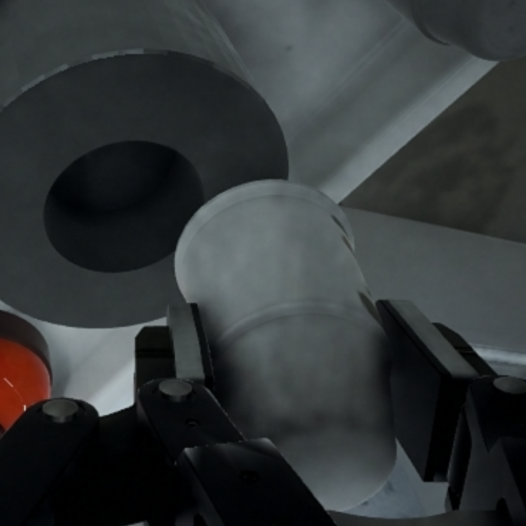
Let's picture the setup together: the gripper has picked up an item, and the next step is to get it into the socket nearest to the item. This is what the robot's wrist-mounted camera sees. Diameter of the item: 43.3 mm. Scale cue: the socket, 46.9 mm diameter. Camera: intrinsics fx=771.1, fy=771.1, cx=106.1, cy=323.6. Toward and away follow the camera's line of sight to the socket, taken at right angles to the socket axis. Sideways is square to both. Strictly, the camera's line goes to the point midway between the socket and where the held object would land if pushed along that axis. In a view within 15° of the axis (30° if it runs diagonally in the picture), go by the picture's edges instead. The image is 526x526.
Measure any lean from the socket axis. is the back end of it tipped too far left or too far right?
left

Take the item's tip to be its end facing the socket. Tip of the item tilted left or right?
Right

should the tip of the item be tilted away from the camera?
no

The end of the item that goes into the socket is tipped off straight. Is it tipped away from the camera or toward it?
away

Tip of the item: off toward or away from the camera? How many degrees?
Away, 11°

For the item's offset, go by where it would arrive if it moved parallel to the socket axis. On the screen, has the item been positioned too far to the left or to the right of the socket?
It has been positioned too far to the right.

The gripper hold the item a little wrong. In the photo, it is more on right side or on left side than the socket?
Right side

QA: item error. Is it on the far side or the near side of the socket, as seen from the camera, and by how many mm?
Near side, 2.0 mm

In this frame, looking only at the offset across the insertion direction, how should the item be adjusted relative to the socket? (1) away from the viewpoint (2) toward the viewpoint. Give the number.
1

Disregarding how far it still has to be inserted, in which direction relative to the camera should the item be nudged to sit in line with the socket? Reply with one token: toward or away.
away
